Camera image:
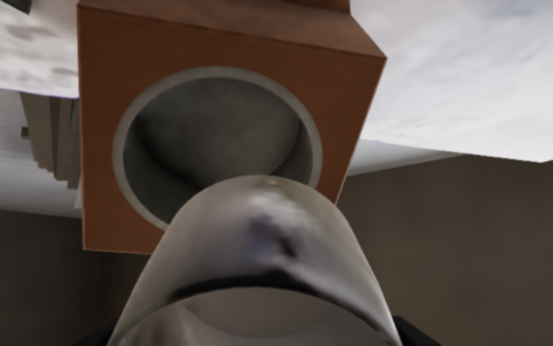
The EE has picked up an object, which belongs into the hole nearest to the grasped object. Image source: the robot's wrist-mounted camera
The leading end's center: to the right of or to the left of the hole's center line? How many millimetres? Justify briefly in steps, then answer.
Leading end at [261, 261], hole at [221, 165]
Gap along the axis ≈ 39.9 mm
Pushed straight in, it lands at [252, 183]
Its miss has a component of 29.2 px right
Scale that way ≈ 2.76 px/mm
Offset = 29.2 / 2.76 = 10.6 mm
Final answer: right, 10.6 mm
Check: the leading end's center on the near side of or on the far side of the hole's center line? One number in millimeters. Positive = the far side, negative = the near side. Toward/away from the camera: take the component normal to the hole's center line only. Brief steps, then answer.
Leading end at [261, 261], hole at [221, 165]
Gap along the axis ≈ 39.9 mm
Pushed straight in, it lands at [252, 183]
Its miss has a component of 19.9 px to the far side
Scale that way ≈ 2.26 px/mm
Offset = 19.9 / 2.26 = 8.8 mm
Final answer: 8.8
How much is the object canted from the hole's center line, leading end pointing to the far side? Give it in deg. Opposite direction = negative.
11
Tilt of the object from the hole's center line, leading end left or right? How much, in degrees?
right, 5°
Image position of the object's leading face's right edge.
[358, 257]
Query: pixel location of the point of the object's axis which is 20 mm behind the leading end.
[260, 306]
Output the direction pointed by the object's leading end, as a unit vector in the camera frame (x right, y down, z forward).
[-0.02, -0.41, 0.91]
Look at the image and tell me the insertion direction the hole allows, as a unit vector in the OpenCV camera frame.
[-0.11, -0.57, 0.82]
